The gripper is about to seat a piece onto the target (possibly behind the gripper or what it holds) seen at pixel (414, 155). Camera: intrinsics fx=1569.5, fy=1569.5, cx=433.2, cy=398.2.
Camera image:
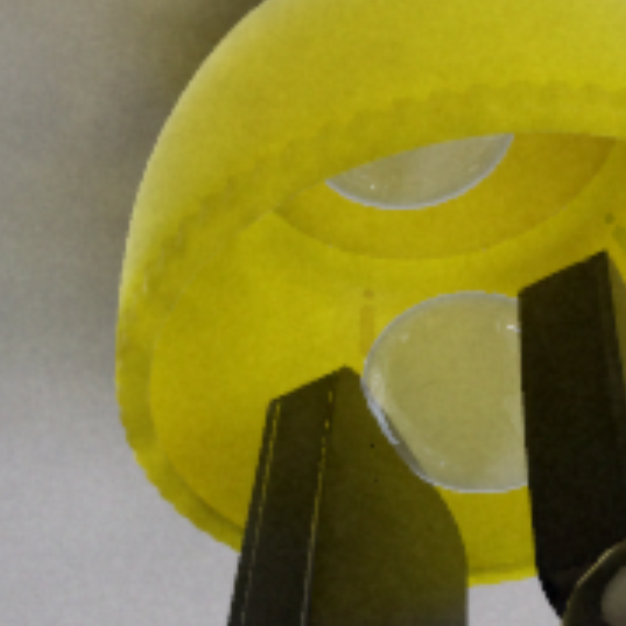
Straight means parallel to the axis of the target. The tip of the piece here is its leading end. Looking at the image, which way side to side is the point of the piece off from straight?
Right
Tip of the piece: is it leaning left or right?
Right.
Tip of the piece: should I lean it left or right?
Left.
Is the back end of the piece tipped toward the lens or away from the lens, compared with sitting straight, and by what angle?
Toward the lens, 12°
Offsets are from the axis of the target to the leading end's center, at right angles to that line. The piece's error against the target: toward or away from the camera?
Away
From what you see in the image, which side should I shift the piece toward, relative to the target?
The left
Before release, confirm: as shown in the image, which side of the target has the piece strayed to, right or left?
Right
